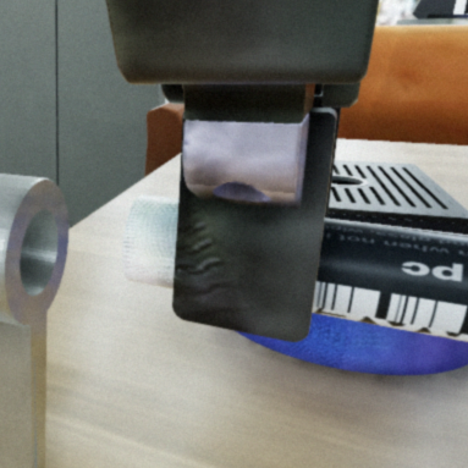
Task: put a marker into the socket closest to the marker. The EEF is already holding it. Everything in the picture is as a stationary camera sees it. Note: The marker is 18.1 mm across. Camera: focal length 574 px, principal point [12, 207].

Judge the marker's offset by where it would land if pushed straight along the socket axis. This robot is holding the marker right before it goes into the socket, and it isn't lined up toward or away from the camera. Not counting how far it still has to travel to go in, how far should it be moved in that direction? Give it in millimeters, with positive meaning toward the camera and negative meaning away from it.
-1.7 mm
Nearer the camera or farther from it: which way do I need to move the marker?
Farther from it.
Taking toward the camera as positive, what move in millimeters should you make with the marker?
-1.7 mm
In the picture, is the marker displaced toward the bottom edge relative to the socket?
No
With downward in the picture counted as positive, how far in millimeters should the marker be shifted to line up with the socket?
+6.3 mm
